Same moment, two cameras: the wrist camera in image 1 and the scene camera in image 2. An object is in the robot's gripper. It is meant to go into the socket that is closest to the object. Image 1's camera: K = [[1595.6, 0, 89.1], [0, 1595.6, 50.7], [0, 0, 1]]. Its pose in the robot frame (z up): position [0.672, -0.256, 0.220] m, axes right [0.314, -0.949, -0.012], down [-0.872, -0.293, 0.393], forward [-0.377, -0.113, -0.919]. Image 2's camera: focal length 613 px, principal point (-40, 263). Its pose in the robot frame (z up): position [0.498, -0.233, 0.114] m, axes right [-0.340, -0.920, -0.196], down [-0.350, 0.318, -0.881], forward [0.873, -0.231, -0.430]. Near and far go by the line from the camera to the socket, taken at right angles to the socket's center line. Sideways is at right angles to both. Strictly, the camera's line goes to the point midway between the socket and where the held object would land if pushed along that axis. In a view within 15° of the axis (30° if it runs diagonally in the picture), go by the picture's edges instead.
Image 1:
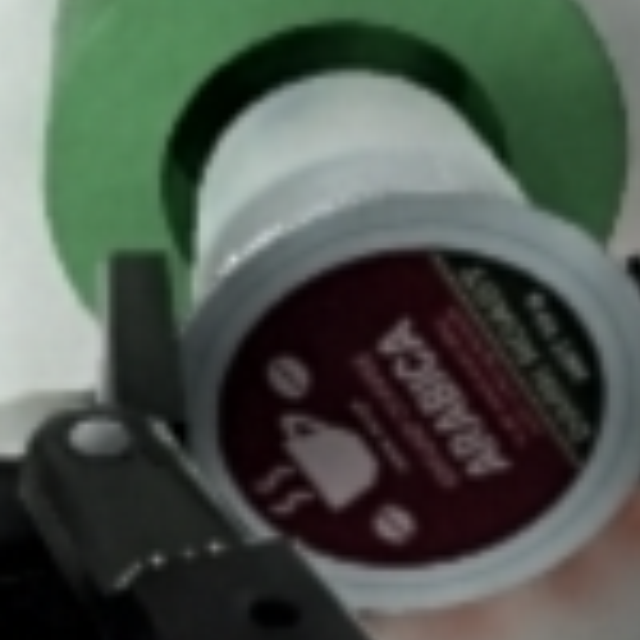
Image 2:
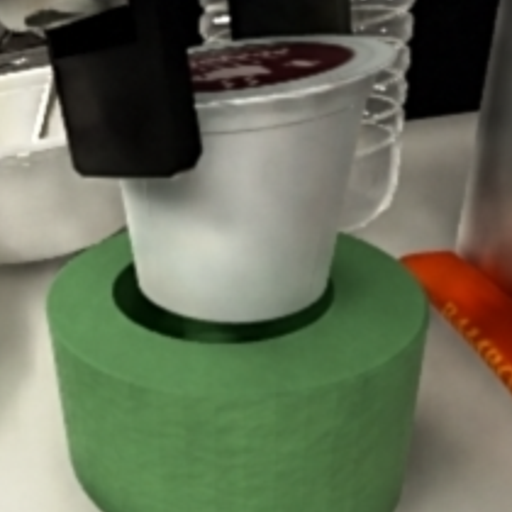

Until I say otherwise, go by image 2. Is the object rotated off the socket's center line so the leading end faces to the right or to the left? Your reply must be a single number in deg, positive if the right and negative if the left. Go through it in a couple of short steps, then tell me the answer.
Leading end at (227, 280)
30 mm back along its center line: (227, 142)
If it were straight, that would be at (226, 143)
The difference has a component of 1.1 px to the right
At about 5.73 px/mm, that's 1.1 / 5.73 = 0.2 mm
Its back end leans asin(0.2 / 30) = 0° that way
Answer: 0
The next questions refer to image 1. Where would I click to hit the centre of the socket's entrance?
(334, 181)
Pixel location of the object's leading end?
(343, 200)
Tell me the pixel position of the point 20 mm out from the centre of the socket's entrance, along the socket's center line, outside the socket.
(356, 264)
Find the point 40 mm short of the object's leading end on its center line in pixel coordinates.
(400, 388)
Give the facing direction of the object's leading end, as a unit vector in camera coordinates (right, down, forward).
[0.00, -0.39, 0.92]
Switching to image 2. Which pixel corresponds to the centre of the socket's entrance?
(216, 284)
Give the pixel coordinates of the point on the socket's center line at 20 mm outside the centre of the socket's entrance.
(214, 198)
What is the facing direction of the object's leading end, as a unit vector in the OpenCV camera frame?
[0.19, 0.89, 0.42]
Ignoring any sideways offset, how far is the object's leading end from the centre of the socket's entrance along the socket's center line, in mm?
1.2 mm
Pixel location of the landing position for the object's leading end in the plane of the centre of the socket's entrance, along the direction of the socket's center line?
(227, 285)
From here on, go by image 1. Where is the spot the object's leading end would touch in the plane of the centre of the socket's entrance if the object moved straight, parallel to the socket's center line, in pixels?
(341, 195)
